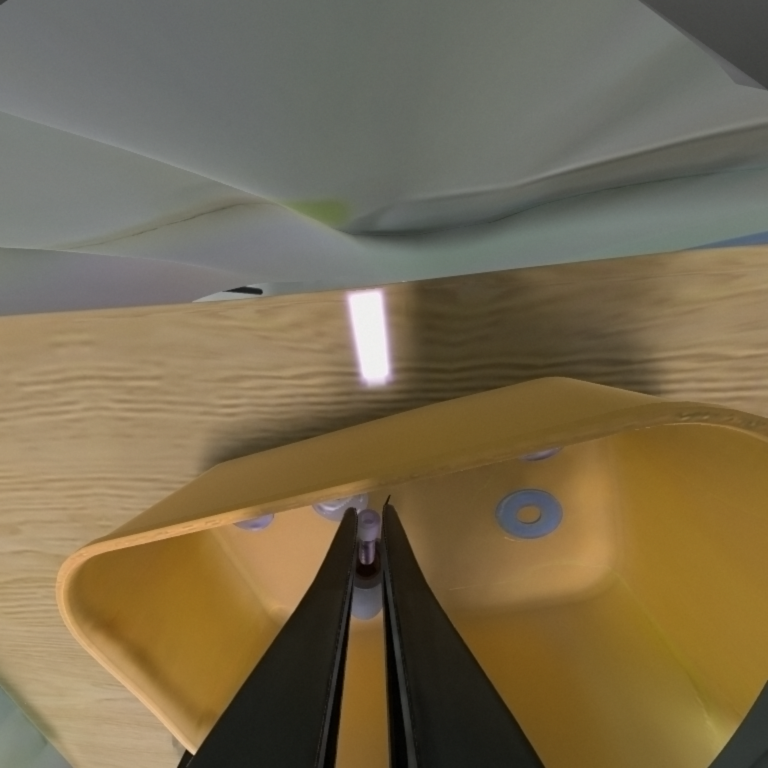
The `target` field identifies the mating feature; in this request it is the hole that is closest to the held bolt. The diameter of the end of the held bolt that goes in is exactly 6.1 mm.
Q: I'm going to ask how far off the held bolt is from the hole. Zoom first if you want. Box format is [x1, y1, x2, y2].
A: [300, 490, 410, 600]
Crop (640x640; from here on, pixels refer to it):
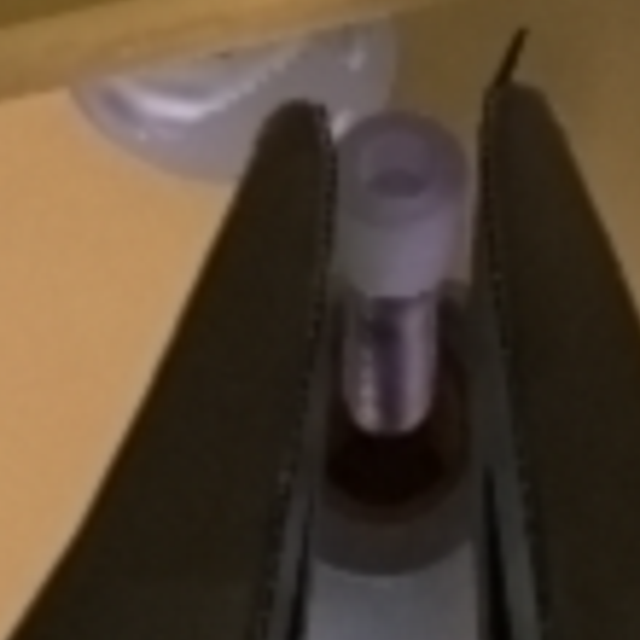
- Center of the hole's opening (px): [386, 417]
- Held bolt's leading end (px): [388, 393]
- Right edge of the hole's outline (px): [462, 417]
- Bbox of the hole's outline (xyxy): [311, 338, 460, 505]
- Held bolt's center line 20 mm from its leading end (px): [396, 191]
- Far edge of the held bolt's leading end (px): [390, 350]
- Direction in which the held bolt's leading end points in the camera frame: [-0.05, 0.93, 0.36]
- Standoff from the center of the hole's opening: 3 mm
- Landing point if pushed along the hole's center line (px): [387, 418]

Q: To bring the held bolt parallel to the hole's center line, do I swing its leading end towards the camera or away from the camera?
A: Away

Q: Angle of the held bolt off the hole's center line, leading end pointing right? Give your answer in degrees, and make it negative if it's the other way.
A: 0
